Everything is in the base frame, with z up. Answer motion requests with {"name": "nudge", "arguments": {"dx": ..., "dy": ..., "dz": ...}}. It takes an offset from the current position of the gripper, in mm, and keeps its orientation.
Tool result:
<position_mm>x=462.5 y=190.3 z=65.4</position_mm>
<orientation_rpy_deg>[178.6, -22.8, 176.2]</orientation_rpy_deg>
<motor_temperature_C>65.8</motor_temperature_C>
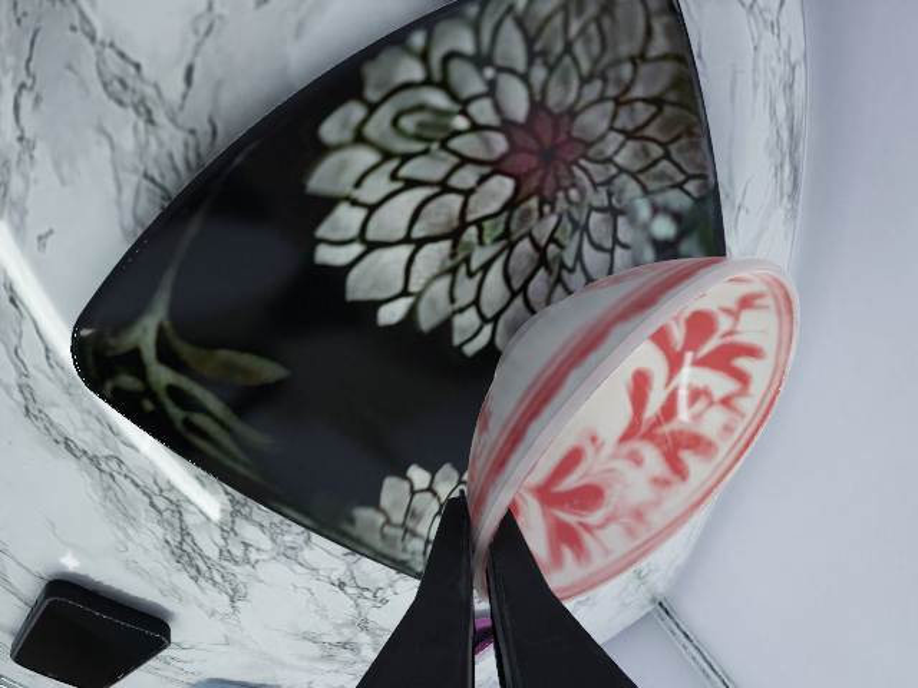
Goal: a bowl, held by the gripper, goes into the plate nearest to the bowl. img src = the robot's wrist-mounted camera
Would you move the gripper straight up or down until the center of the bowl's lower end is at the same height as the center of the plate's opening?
{"name": "nudge", "arguments": {"dx": 0.0, "dy": 0.0, "dz": -0.5}}
